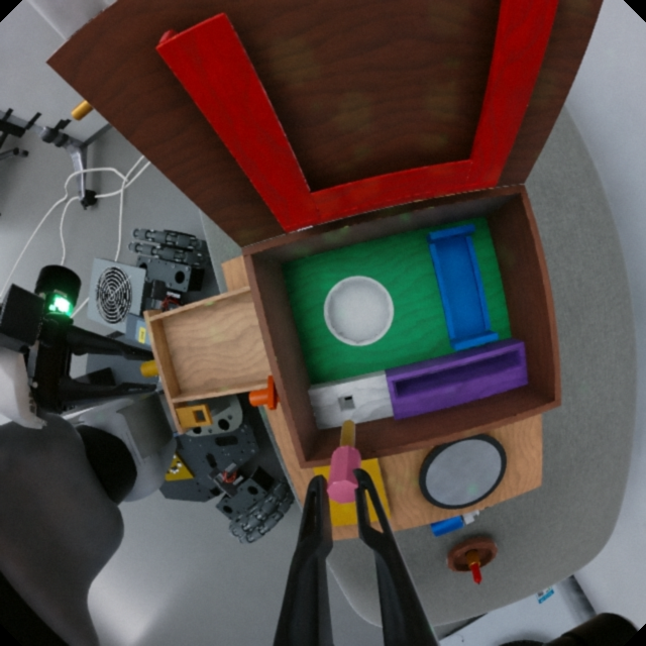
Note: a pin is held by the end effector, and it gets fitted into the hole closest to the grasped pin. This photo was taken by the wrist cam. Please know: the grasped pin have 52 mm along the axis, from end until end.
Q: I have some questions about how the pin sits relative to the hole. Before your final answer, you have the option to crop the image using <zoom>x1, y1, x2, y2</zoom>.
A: <zoom>280, 340, 390, 450</zoom>
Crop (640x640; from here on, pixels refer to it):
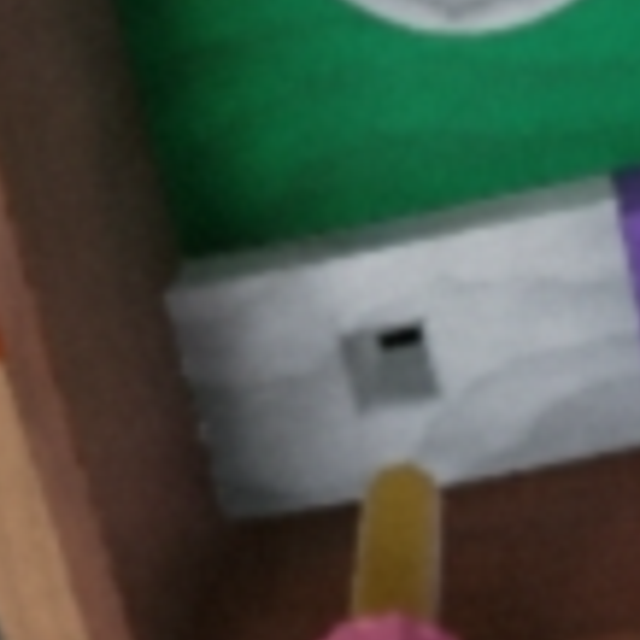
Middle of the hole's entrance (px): (393,369)
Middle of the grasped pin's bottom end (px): (403,479)
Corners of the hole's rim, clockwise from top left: (342,338), (426,321), (445,400), (361,416)
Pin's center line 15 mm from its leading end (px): (397,571)
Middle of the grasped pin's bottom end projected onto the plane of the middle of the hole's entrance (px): (417,394)
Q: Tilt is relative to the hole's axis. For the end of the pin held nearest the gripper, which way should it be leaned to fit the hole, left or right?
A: left
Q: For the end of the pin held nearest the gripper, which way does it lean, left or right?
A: right
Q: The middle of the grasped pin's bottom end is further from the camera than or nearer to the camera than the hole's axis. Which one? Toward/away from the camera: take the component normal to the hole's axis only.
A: Further
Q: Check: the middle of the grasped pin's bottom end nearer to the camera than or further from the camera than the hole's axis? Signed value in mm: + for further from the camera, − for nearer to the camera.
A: 2
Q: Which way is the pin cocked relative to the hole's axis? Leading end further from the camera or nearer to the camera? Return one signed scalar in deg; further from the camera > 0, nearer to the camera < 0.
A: -4.8
